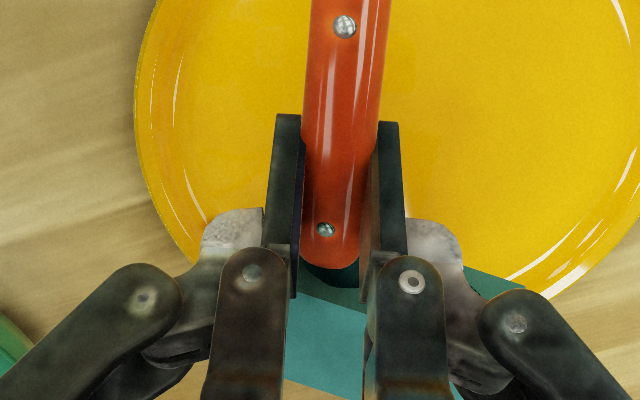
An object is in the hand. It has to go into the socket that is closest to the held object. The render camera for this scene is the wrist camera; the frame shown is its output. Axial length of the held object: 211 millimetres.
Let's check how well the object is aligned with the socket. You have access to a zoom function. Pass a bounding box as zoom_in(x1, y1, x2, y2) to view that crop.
zoom_in(200, 80, 440, 320)
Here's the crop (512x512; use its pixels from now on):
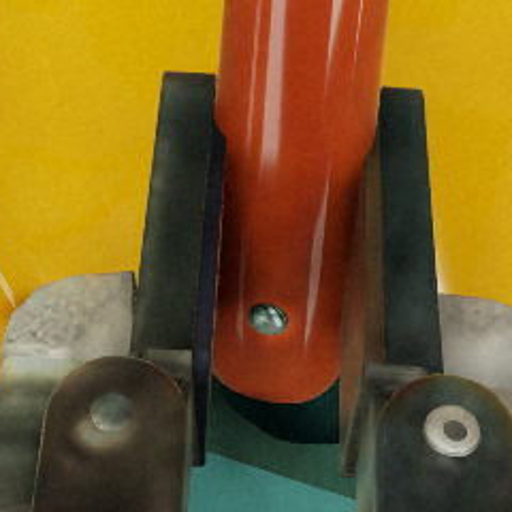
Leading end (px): (270, 386)
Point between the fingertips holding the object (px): (290, 137)
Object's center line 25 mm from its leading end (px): (284, 226)
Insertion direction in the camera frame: [-0.24, 0.66, 0.71]
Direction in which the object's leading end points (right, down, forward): [-0.05, 0.77, 0.63]
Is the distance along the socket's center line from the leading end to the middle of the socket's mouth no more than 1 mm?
Yes
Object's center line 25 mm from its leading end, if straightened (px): (326, 252)
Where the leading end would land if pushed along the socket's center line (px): (269, 388)
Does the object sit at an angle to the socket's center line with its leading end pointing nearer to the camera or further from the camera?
Nearer
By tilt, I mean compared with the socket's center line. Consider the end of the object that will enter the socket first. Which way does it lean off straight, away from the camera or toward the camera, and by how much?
Toward the camera, 4°
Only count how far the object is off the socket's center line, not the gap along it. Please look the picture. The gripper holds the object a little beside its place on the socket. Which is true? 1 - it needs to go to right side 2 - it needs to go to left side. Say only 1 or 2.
1
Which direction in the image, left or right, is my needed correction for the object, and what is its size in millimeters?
Right, 2.8 mm
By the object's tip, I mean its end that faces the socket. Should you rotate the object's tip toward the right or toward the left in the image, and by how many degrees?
Toward the left, 12°
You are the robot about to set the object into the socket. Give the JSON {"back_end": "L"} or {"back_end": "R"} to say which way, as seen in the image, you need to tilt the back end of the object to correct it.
{"back_end": "R"}
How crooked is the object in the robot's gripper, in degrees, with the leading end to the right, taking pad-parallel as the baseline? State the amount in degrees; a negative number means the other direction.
1
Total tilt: 13 degrees
